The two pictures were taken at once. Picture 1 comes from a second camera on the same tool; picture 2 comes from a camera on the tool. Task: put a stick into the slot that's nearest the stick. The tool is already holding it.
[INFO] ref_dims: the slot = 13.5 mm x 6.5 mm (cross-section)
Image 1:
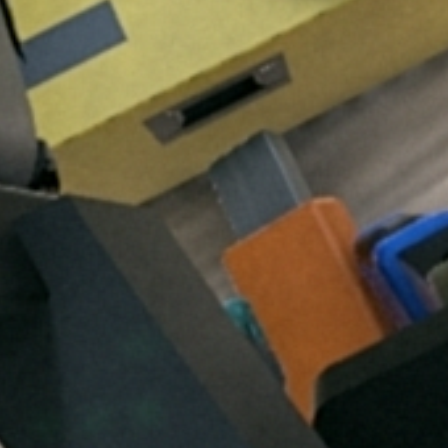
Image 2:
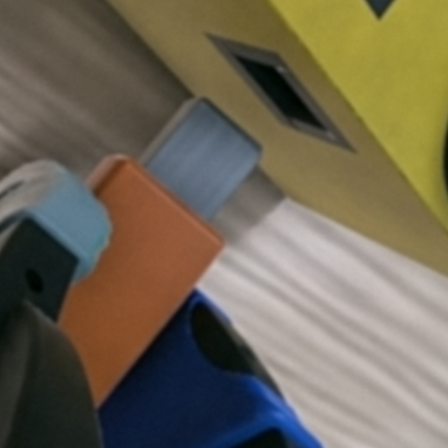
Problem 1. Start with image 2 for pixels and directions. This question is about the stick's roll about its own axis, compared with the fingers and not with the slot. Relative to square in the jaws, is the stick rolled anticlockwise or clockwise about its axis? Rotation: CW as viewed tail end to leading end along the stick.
Anticlockwise
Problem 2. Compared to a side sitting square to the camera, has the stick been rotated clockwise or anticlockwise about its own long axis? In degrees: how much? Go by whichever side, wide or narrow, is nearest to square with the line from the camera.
17 deg clockwise
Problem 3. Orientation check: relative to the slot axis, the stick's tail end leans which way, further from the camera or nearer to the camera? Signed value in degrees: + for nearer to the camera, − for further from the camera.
-1
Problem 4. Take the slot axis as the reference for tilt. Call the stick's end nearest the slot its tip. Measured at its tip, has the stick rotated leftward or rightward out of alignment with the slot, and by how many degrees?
Rightward, 2°
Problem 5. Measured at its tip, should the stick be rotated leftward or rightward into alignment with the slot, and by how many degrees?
Leftward, 2°
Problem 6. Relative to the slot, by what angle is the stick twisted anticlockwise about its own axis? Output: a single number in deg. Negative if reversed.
27
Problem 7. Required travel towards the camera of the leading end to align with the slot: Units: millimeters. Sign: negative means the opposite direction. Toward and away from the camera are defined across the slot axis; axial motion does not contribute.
2.8
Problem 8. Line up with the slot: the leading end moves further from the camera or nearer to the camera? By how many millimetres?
2.8 mm nearer
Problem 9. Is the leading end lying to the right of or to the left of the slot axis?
Left
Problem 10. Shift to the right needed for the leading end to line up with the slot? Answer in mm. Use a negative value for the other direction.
3.2
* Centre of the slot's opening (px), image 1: [219, 100]
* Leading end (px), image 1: [241, 146]
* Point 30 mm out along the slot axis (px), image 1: [303, 269]
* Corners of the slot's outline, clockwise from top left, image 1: [173, 114], [258, 72], [264, 87], [183, 128]
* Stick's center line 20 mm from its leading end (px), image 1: [294, 258]
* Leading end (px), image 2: [229, 121]
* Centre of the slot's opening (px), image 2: [279, 92]
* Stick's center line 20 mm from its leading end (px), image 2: [143, 226]
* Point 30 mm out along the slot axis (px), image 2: [153, 259]
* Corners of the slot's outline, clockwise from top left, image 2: [235, 56], [274, 68], [324, 128], [284, 114]
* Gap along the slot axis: 7.0 mm
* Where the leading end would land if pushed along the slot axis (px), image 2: [257, 84]
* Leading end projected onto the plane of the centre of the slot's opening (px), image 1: [222, 109]
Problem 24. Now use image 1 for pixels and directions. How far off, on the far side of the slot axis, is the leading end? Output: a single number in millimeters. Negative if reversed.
4.2
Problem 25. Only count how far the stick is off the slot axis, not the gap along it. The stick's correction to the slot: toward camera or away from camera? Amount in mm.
Toward camera, 4.2 mm.
